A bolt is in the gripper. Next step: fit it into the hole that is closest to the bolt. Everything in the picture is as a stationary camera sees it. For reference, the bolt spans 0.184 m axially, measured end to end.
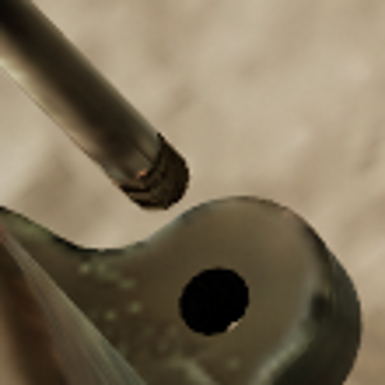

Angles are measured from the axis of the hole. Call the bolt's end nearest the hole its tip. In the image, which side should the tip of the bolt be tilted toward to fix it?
Left
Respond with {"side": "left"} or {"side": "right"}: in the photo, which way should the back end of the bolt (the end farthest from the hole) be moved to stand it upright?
{"side": "right"}
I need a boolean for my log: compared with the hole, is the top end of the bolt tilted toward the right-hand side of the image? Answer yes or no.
no
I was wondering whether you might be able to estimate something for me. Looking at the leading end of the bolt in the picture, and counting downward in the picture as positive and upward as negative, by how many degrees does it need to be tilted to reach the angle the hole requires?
+2°
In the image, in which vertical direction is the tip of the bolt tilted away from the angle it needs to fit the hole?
Up
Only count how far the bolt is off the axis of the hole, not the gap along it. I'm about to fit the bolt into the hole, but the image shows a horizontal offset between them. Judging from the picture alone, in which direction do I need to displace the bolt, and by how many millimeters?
Left, 3.0 mm.
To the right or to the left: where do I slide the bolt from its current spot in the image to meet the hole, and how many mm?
To the left, 3.0 mm
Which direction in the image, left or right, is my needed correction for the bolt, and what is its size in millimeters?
Left, 3.0 mm
